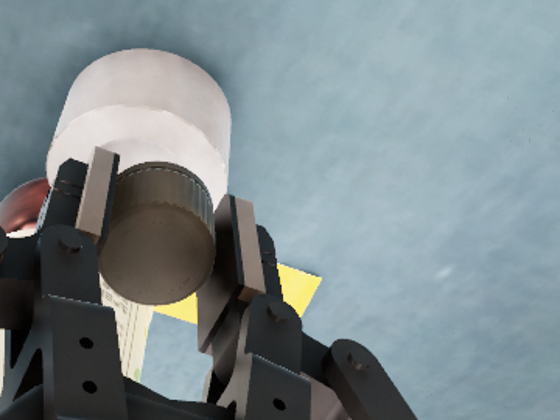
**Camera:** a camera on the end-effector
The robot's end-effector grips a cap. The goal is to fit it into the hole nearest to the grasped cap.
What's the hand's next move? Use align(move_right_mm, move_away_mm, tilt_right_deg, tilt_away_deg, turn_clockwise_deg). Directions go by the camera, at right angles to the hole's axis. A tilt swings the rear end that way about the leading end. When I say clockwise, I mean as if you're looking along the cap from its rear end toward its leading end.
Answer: align(-7.4, 17.8, -4, 11, 0)
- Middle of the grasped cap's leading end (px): (156, 212)
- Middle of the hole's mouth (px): (135, 180)
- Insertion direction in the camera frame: [0.10, -0.57, 0.81]
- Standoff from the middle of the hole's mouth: 31 mm
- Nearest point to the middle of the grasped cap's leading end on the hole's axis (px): (120, 255)
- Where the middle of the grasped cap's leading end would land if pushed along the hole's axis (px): (168, 139)
